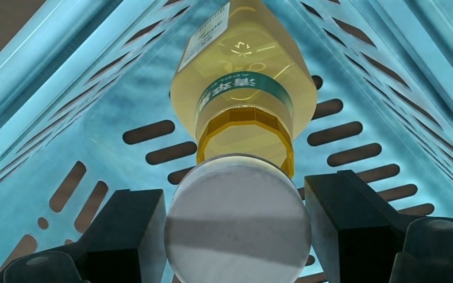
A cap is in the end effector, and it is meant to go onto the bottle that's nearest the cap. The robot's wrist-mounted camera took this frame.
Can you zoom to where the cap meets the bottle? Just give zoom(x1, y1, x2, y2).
zoom(130, 3, 410, 283)
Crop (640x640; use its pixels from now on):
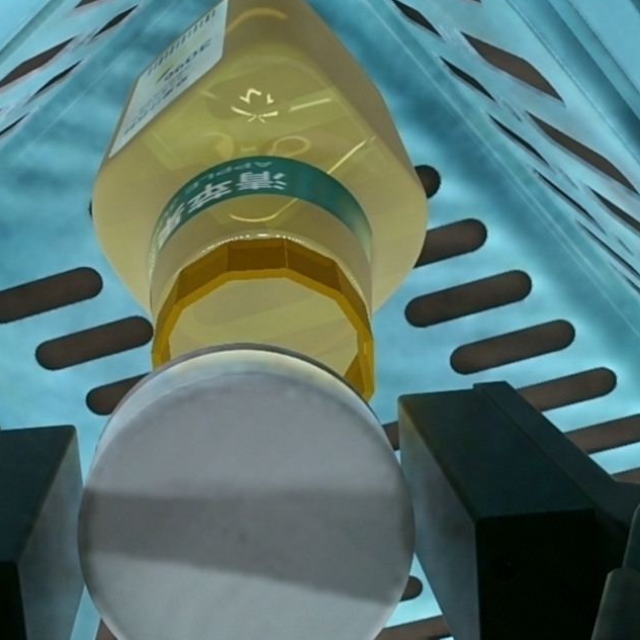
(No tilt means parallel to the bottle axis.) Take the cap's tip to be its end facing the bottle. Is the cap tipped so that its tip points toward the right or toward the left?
Its tip points toward the left.
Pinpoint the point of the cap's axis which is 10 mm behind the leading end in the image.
[245, 519]
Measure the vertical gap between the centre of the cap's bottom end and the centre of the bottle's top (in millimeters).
24.3 mm
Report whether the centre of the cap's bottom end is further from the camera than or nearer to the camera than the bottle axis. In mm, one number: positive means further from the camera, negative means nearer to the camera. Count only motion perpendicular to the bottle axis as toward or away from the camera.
+4.6
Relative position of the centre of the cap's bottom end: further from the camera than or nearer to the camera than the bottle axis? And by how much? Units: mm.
further, 4.6 mm
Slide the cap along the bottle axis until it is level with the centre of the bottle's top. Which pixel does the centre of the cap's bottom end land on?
[244, 399]
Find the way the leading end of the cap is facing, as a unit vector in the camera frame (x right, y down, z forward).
[0.00, -0.16, 0.99]
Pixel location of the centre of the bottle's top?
[263, 372]
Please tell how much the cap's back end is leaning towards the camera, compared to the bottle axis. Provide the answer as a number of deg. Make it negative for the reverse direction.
+15
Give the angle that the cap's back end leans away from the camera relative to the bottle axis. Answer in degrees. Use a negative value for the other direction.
-15
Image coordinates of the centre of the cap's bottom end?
[243, 492]
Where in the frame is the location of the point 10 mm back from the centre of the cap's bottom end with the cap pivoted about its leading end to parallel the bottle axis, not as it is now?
[242, 539]
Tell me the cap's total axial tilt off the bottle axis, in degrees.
15°
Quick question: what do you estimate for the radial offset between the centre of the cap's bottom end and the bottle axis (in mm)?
5.4 mm
